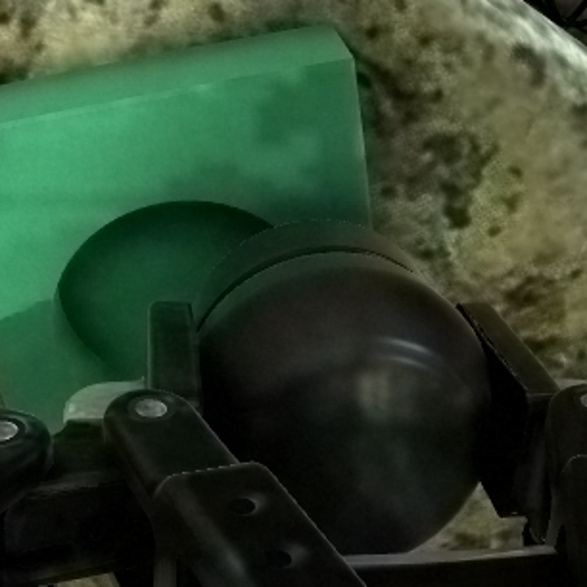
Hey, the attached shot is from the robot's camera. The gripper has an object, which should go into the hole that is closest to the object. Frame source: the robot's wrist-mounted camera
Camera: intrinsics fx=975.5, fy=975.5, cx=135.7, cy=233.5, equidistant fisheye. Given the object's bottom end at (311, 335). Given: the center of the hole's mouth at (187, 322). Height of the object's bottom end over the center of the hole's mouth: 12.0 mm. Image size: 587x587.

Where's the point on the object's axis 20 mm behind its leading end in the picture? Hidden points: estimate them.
(329, 393)

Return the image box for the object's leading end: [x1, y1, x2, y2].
[185, 217, 432, 440]

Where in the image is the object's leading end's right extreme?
(434, 312)

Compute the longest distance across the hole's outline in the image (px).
267 px

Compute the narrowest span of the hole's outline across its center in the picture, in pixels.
226 px

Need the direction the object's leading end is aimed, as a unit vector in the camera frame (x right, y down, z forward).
[0.01, -0.39, 0.92]

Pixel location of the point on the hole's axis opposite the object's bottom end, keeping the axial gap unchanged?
(189, 358)

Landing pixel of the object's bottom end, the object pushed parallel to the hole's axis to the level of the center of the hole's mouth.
(302, 301)

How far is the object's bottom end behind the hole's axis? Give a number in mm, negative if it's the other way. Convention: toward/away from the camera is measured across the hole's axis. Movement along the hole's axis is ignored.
-0.3

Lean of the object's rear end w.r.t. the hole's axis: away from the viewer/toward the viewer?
toward

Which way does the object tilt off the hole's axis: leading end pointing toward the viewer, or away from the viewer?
away
